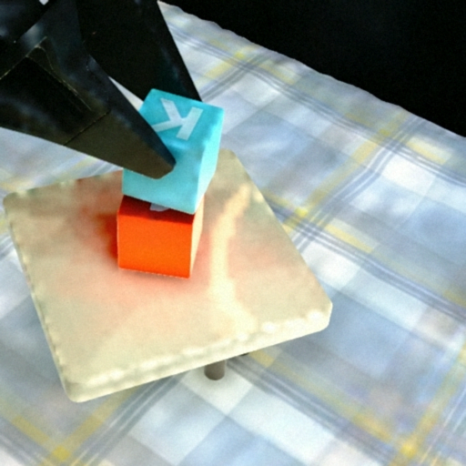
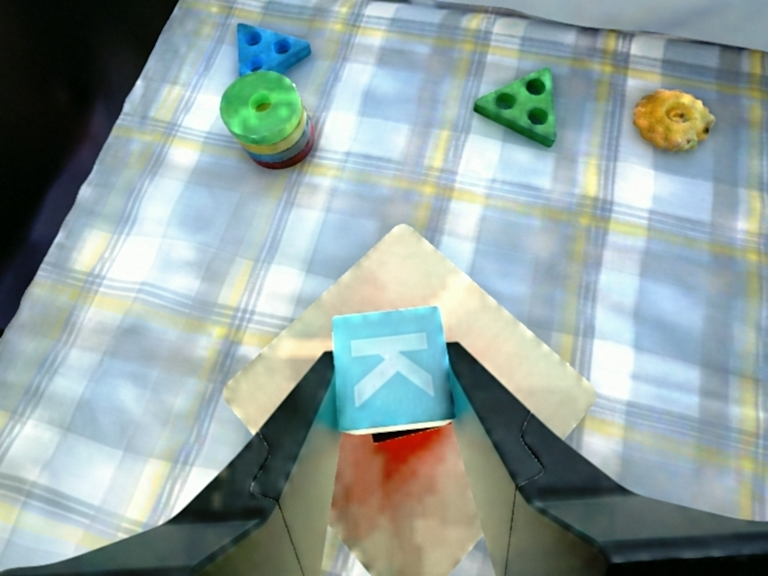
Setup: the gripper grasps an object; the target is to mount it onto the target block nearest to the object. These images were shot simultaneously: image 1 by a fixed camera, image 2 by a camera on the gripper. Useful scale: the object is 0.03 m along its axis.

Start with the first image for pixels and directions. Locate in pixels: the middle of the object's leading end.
[169, 181]

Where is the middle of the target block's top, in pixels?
[162, 194]

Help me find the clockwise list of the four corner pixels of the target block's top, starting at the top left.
[133, 164], [205, 175], [193, 225], [116, 214]

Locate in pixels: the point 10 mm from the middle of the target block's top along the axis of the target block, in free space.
[162, 174]

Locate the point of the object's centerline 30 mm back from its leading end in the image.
[176, 120]

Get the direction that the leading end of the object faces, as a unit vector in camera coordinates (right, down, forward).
[-0.13, 0.70, 0.70]

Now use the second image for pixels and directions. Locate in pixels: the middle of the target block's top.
[406, 387]

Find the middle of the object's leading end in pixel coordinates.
[394, 382]

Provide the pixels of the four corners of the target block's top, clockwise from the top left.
[352, 354], [438, 333], [463, 421], [373, 445]

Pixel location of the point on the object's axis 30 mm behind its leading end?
[391, 365]

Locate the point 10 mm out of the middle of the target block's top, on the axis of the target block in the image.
[407, 384]

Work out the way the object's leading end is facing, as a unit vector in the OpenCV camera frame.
[0.05, 0.35, 0.93]

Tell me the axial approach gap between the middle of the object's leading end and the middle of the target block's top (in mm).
4.0 mm

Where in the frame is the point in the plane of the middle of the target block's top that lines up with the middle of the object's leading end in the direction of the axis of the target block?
[395, 383]

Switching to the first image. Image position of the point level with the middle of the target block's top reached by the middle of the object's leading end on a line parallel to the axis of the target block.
[169, 189]

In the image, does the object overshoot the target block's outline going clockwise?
Yes.

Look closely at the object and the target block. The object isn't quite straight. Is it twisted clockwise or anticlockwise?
clockwise

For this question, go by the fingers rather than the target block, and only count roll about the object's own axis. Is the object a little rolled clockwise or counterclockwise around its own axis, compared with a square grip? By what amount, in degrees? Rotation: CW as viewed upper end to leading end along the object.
Counterclockwise, 2 degrees

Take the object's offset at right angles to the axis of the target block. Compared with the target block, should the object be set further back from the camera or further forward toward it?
Further forward

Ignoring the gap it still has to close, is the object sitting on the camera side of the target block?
No

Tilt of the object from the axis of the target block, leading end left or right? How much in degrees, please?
Left, 3 degrees

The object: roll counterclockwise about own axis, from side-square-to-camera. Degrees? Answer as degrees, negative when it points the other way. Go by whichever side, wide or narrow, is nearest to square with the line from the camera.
-15

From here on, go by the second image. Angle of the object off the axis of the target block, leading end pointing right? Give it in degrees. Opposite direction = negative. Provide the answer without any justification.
1
